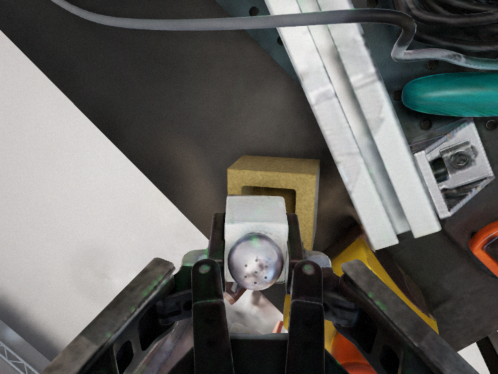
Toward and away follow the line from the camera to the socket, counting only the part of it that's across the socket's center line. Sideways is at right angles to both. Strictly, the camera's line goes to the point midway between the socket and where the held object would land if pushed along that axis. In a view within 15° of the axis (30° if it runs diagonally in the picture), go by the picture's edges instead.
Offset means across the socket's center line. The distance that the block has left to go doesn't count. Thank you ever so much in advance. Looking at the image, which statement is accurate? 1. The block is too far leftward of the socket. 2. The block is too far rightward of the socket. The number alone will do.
1

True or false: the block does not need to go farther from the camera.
True

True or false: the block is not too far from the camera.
False

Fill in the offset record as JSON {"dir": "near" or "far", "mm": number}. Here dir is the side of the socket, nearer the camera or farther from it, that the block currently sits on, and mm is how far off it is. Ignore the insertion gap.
{"dir": "far", "mm": 2.9}

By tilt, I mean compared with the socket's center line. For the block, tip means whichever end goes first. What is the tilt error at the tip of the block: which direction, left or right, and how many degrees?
Left, 8.1°

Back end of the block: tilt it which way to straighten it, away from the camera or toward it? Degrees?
Away from the camera, 13.4°

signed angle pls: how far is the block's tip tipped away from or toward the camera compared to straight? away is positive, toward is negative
+13.4°

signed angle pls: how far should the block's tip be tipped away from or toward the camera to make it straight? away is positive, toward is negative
-13.4°
